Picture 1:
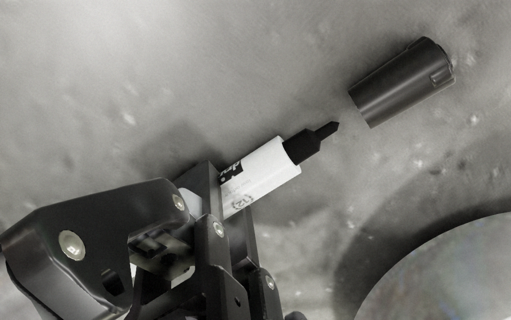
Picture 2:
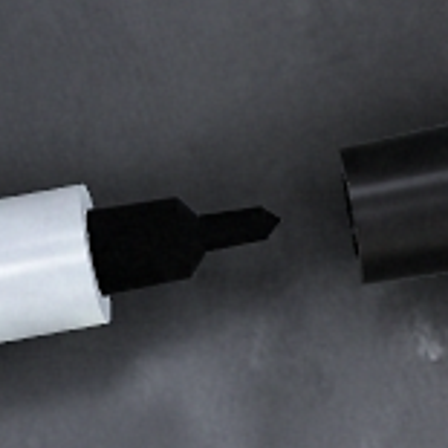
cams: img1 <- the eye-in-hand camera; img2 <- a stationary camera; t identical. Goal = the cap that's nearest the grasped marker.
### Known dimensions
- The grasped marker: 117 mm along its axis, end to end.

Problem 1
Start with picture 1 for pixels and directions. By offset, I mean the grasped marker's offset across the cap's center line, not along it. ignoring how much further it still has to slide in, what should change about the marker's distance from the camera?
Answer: make it farther
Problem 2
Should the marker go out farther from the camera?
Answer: Yes
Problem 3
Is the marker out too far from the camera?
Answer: No
